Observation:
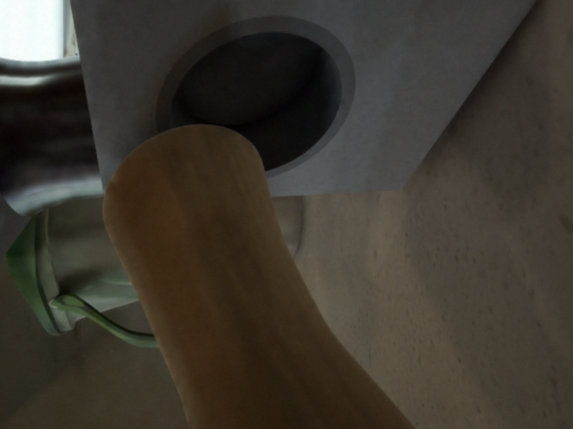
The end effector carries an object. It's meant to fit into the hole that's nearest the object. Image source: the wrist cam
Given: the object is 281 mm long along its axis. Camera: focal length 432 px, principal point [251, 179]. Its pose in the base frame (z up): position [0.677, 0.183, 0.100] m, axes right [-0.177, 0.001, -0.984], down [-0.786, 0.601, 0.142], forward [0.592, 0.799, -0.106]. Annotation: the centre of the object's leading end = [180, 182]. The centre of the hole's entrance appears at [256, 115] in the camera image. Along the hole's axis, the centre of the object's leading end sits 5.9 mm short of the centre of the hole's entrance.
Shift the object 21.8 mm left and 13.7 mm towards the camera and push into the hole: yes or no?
No. That move goes the wrong way. Swing the object's rear end 14° left, pivoting on its leading end. Shift the object 21.8 mm right and 13.7 mm towards the camera. Then guide it straight in.
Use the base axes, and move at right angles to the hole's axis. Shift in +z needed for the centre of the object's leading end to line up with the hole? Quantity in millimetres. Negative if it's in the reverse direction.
-21.1
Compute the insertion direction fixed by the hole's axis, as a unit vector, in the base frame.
[1.00, 0.00, 0.00]
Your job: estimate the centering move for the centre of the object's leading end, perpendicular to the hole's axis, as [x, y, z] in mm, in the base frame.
[0.0, -14.8, -21.1]
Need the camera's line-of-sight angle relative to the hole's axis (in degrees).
46
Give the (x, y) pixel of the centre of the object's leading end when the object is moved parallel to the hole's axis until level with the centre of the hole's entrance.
[178, 165]
